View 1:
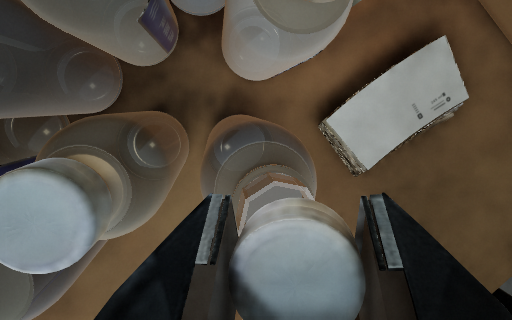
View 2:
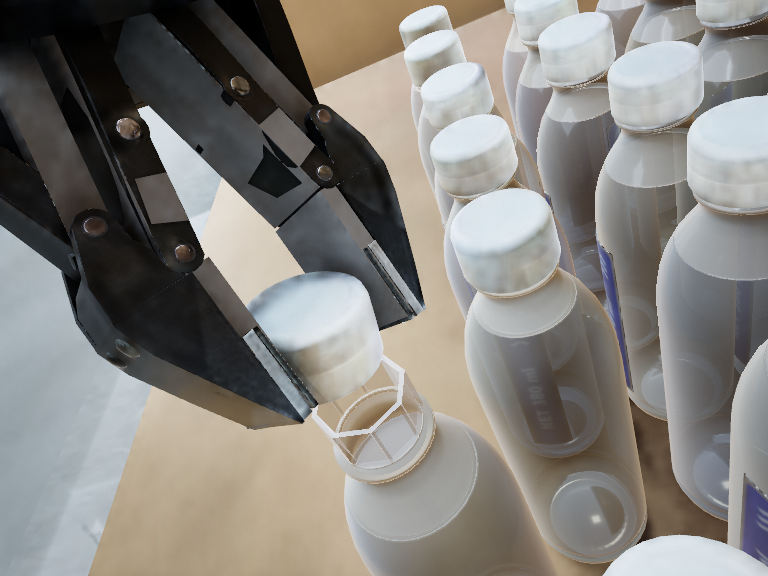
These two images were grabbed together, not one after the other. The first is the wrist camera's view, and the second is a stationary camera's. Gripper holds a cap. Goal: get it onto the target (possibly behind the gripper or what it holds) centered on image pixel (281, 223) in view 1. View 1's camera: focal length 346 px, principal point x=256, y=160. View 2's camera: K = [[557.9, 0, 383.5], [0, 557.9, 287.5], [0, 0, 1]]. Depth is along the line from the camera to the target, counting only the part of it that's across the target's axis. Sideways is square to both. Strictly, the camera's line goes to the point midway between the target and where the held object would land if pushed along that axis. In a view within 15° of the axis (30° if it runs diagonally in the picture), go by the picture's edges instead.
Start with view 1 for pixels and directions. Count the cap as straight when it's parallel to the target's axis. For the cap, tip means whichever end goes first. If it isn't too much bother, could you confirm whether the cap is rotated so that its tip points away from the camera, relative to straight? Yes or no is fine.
Yes
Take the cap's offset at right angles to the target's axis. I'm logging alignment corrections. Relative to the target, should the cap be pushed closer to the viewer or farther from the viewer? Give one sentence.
It should be pushed closer to the viewer.
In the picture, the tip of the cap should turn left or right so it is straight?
left
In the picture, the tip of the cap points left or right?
right
